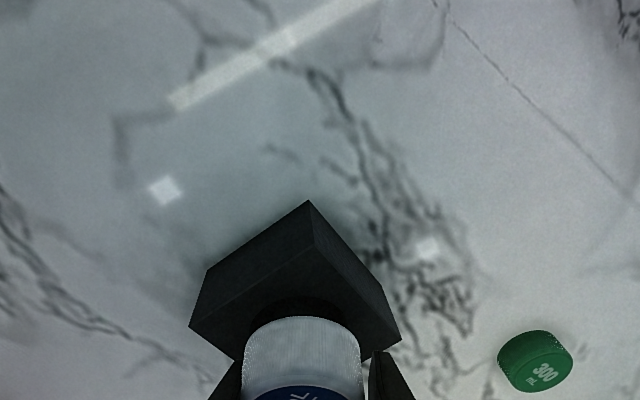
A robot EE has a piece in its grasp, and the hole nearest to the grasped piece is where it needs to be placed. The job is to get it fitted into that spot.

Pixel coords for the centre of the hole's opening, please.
(299, 334)
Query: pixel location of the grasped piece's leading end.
(302, 353)
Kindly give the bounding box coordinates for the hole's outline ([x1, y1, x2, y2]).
[248, 296, 348, 368]
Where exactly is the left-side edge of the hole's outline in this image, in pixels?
(248, 338)
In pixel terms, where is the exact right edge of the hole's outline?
(348, 330)
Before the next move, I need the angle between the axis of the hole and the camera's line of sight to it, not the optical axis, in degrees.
48 deg
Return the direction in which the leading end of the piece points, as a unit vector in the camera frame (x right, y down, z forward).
[-0.02, -0.52, 0.86]
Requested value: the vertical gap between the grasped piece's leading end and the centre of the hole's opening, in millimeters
14.1 mm
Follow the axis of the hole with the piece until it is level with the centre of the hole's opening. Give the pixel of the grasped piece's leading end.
(300, 314)
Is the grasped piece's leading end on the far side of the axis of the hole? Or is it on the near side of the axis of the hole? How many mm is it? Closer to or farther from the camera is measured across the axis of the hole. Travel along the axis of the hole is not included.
near side, 8.6 mm
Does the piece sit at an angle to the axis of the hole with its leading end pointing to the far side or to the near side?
near side
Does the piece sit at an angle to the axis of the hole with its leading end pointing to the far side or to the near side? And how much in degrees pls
near side, 5 deg
